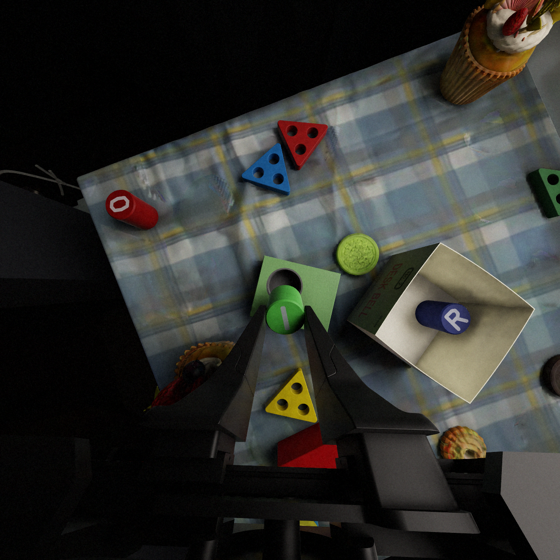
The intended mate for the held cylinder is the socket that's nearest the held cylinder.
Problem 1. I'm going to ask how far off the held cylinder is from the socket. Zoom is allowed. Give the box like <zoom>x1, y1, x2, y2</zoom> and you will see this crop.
<zoom>240, 270, 340, 370</zoom>
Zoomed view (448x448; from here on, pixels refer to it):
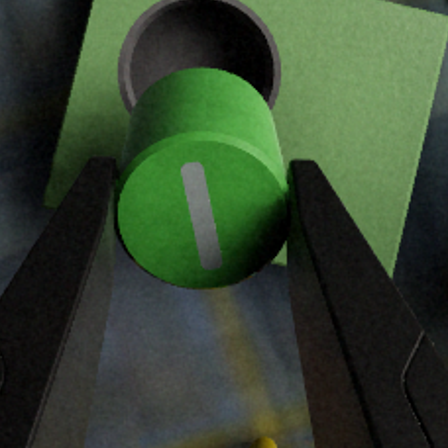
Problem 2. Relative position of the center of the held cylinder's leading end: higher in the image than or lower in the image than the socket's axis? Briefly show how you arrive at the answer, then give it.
Leading end at (201, 134), socket at (199, 71)
Gap along the axis ≈ 15.9 mm
Pushed straight in, it lands at (199, 127)
Its miss has a component of 55.6 px toward the bottom of the picture
Scale that way ≈ 4.69 px/mm
Offset = 55.6 / 4.69 = 11.9 mm
=> Lower
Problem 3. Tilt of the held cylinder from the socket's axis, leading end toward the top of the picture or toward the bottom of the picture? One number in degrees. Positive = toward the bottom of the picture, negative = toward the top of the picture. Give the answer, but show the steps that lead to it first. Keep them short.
Leading end at (201, 134)
30 mm back along its center line: (202, 217)
If it were straight, that would be at (205, 152)
The difference has a component of 66.8 px toward the bottom of the picture
At about 6.55 px/mm, that's 66.8 / 6.55 = 10.2 mm
Its tail end leans asin(10.2 / 30) = 20° that way, so its leading end points toward the top of the picture
=> -20
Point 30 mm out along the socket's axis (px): (203, 73)
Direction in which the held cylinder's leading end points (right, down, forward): [0.02, -0.31, 0.95]
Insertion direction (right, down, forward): [0.00, 0.03, 1.00]
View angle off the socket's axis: 1°
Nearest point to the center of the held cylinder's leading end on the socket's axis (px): (201, 72)
